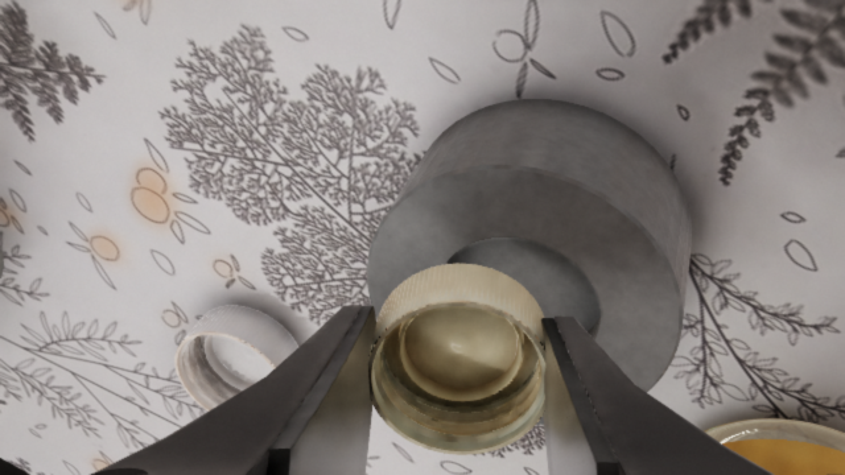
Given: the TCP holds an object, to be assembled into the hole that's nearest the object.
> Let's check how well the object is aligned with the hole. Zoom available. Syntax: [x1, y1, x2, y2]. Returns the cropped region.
[260, 45, 690, 475]
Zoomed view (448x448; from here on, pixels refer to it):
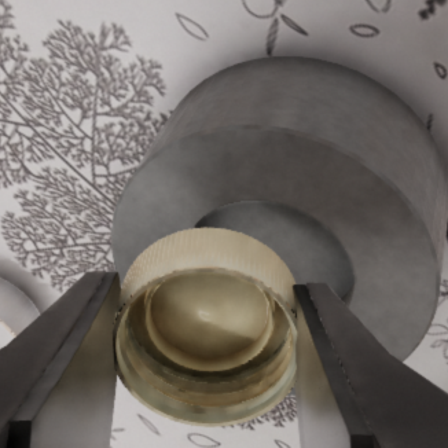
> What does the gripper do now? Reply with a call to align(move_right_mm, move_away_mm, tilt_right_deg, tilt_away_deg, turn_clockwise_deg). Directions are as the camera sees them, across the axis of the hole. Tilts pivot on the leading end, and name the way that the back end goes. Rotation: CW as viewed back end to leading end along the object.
align(7.4, 4.9, -11, 10, 0)
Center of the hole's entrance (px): [266, 273]
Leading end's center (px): [209, 304]
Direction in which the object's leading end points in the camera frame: [0.07, -0.45, 0.89]
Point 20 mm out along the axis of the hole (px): [241, 343]
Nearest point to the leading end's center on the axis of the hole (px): [242, 341]
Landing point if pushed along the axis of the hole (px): [236, 240]
